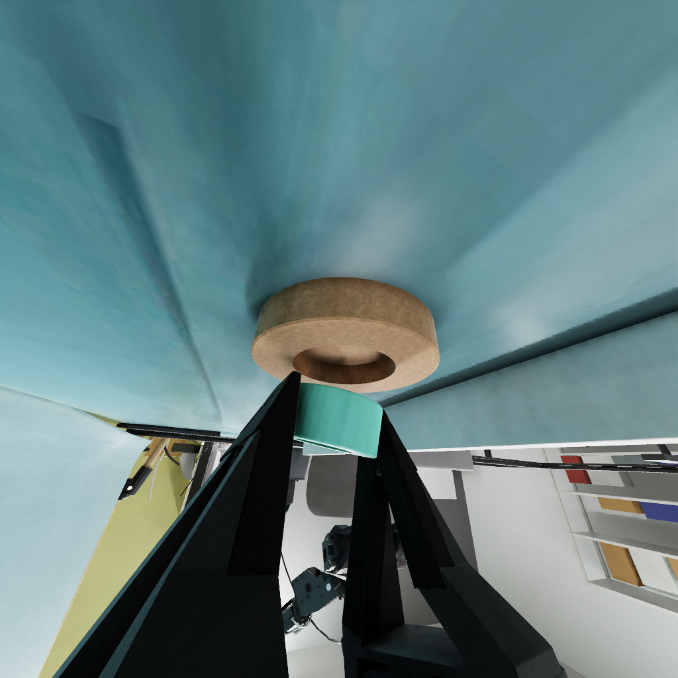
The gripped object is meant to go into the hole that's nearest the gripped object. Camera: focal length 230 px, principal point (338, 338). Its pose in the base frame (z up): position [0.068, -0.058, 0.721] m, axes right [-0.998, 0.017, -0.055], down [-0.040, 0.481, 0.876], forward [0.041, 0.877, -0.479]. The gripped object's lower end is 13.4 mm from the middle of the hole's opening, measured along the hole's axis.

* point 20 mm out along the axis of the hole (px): (341, 413)
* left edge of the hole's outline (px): (292, 365)
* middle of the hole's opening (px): (343, 368)
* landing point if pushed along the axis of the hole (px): (336, 371)
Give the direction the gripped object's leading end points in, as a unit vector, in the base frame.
[-0.17, -0.01, -0.99]
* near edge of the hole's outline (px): (345, 345)
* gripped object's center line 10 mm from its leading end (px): (328, 422)
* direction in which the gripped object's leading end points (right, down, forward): [0.22, -0.86, 0.45]
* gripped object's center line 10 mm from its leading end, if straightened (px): (332, 423)
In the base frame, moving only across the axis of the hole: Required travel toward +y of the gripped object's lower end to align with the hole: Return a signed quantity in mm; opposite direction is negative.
-4
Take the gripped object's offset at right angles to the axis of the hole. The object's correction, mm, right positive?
3 mm
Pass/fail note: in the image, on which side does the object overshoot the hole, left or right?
Left
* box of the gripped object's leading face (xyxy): [287, 381, 382, 413]
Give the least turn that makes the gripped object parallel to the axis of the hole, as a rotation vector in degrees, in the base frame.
[1, -10, 0]
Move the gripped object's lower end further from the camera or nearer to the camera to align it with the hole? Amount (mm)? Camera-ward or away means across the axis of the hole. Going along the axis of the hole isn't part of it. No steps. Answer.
nearer, 4 mm
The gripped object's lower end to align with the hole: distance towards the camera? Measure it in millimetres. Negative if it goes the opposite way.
4
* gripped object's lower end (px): (334, 399)
